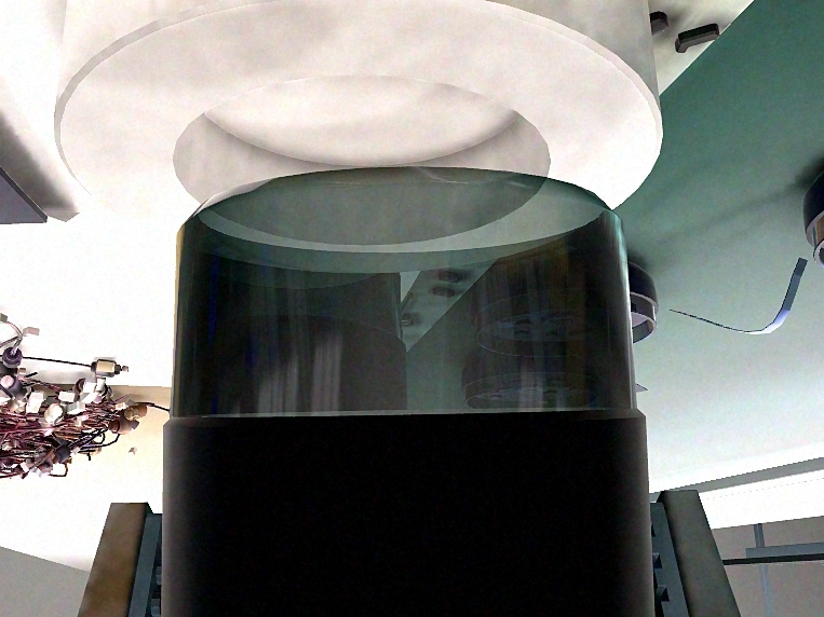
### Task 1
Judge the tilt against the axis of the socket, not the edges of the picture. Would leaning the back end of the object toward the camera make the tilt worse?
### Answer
No
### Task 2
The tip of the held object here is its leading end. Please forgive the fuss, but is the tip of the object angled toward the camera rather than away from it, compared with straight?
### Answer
Yes
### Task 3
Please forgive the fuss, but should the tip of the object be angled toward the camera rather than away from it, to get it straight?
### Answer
No
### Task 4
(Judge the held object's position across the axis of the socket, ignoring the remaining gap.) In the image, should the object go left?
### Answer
Yes
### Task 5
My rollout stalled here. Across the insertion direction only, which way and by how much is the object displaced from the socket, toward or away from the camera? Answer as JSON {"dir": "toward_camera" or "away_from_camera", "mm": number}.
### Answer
{"dir": "toward_camera", "mm": 24.4}
